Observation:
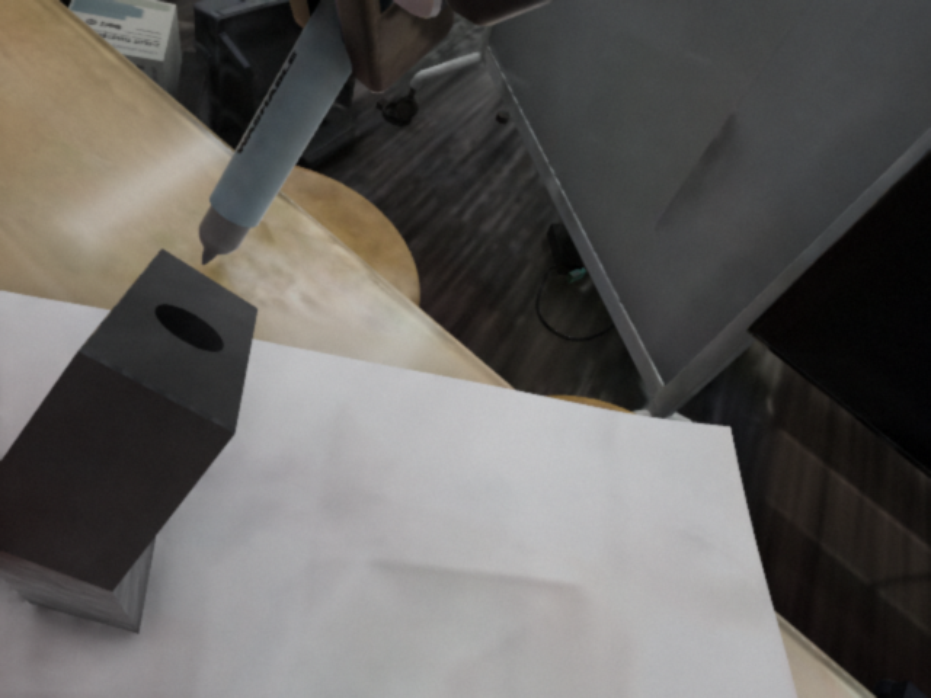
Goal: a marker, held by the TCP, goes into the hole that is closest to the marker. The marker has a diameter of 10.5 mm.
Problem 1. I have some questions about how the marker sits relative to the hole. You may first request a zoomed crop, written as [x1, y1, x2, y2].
[0, 20, 360, 380]
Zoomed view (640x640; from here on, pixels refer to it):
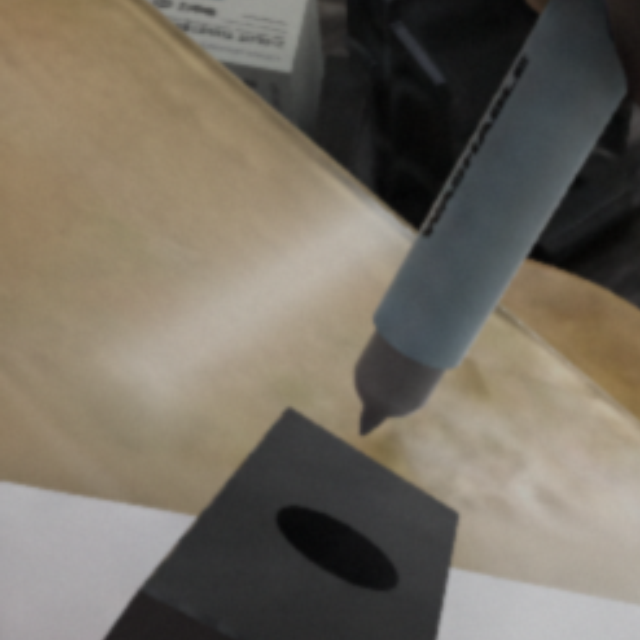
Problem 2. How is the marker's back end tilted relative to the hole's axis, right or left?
left
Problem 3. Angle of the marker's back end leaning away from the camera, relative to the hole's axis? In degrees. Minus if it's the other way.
-14.9
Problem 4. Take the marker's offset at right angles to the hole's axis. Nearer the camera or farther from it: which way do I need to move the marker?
Nearer the camera.
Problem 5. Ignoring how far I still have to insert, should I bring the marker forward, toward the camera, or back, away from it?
I should bring it forward.
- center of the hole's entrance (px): (339, 547)
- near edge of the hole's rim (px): (324, 570)
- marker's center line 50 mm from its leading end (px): (576, 68)
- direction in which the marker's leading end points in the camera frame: [-0.61, 0.68, 0.42]
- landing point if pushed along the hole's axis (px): (305, 512)
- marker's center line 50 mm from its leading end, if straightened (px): (614, 84)
